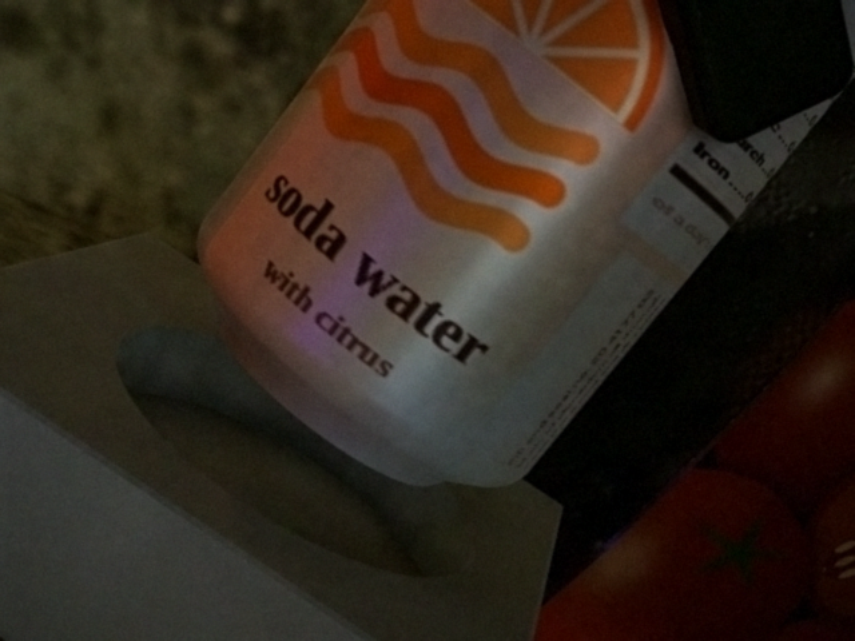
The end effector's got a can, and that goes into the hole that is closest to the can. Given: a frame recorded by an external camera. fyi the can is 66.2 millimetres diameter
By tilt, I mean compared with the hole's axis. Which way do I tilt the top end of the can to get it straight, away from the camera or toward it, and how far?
Toward the camera, 4 degrees

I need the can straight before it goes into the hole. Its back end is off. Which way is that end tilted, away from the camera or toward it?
Away from the camera.

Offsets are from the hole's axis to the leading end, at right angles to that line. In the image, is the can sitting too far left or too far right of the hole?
Left

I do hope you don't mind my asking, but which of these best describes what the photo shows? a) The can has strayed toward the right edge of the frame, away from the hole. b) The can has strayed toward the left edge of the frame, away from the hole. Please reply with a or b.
b

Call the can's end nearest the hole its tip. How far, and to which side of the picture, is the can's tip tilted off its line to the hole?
6° to the left

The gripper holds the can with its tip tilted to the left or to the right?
The tip is tilted to the left.

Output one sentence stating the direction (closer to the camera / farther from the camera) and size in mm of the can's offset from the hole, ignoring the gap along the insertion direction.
The can is 8.9 mm closer to the camera.

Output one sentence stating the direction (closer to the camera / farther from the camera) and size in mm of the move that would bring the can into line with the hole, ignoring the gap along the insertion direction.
Move it 8.9 mm farther from the camera.
